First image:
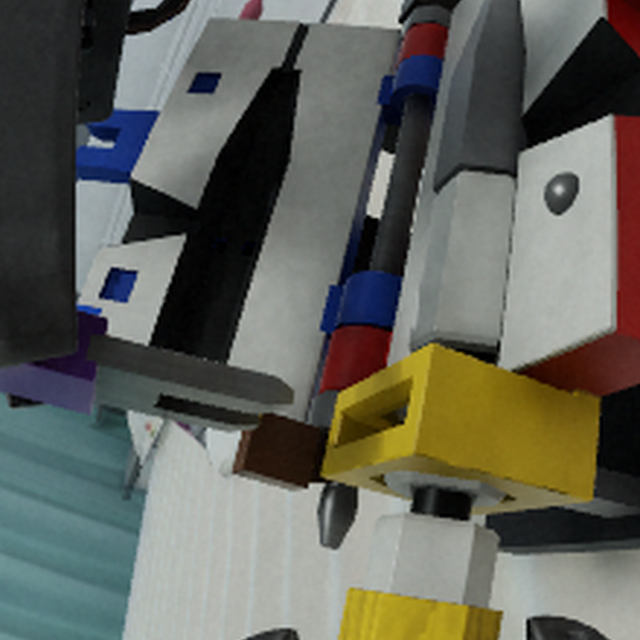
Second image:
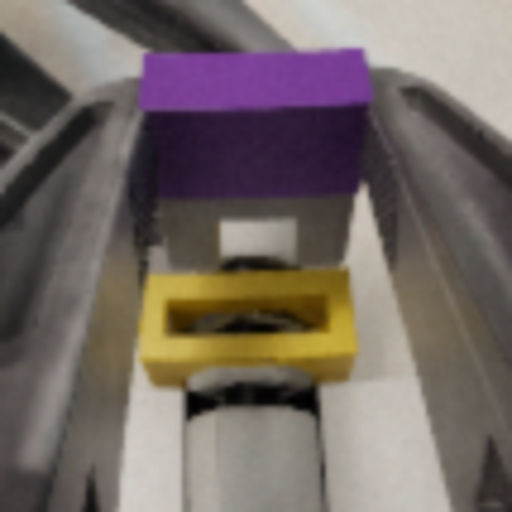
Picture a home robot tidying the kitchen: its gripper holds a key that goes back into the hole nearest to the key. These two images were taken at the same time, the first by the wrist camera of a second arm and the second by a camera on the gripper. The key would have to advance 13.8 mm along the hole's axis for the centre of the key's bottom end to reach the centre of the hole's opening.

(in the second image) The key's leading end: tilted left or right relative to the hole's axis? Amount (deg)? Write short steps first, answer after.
Leading end at [256, 265]
30 mm back along its center line: [255, 147]
If it were straight, that would be at [253, 169]
The difference has a component of 3.8 px right
At about 8.9 px/mm, that's 3.8 / 8.9 = 0.4 mm
Its rear end leans asin(0.4 / 30) = 1° that way, so its leading end points left
Final answer: Left, 1°

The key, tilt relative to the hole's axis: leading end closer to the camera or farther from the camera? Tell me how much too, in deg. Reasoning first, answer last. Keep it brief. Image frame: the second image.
If it were straight, the key would be seen about 22° from end-on
It's seen about 28° from end-on
Its rear end leans 28 - 22 = 6° farther from the camera, so its leading end points closer to the camera
Final answer: Closer, 6°
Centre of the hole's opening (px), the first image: [369, 416]
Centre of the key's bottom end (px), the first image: [272, 412]
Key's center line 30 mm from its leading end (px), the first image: [60, 362]
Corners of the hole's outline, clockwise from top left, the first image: [341, 410], [413, 376], [405, 422], [333, 447]
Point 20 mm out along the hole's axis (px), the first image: [239, 373]
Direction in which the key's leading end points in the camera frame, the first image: [0.90, 0.25, 0.35]
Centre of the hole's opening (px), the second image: [247, 317]
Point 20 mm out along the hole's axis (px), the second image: [244, 271]
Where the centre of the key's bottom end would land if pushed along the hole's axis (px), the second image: [257, 297]
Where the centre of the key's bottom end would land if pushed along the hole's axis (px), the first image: [360, 439]
